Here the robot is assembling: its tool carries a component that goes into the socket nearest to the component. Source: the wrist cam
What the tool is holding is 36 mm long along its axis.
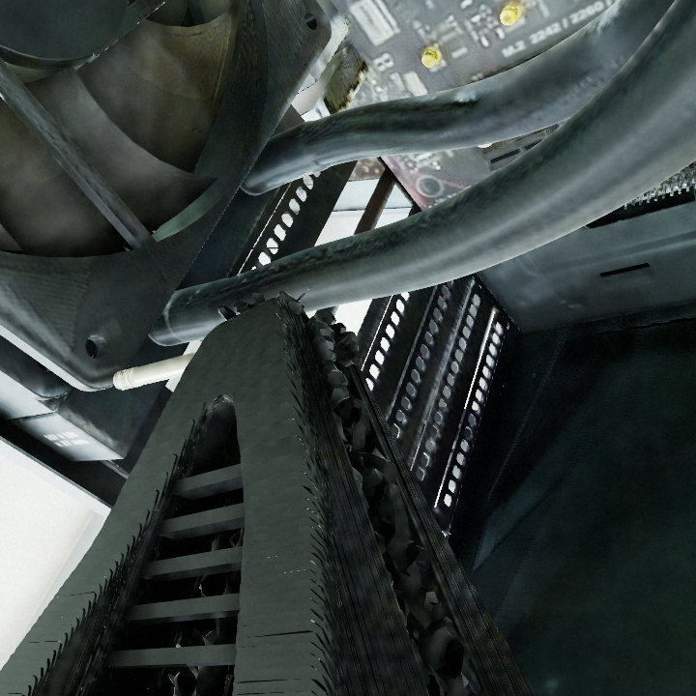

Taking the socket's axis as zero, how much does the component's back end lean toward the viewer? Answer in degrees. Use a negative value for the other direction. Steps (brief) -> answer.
If it were straight, the component would be seen about 29° from end-on
It's seen about 30° from end-on
Its back end leans 30 - 29 = 1° away from the viewer, so its leading end points toward the viewer
So: -1

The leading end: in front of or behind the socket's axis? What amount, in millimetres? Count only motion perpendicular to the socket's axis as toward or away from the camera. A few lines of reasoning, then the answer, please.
Leading end at [120, 380], socket at [96, 346]
Gap along the axis ≈ 1.5 mm
Pushed straight in, it lands at [116, 381]
Its miss has a component of 8.9 px away from the viewer
Scale that way ≈ 5.11 px/mm
Offset = 8.9 / 5.11 = 1.7 mm
So: 1.7 mm behind

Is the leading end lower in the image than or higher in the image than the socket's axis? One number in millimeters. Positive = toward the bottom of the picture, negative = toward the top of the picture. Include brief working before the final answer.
Leading end at [120, 380], socket at [96, 346]
Gap along the axis ≈ 1.5 mm
Pushed straight in, it lands at [116, 381]
Its miss has a component of 38.9 px toward the bottom of the picture
Scale that way ≈ 5.56 px/mm
Offset = 38.9 / 5.56 = 7.0 mm
So: 7.0

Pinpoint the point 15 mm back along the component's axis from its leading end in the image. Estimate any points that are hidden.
[166, 369]

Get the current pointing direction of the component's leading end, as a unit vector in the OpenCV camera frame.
[-0.71, 0.15, 0.69]

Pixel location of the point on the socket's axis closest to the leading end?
[100, 345]
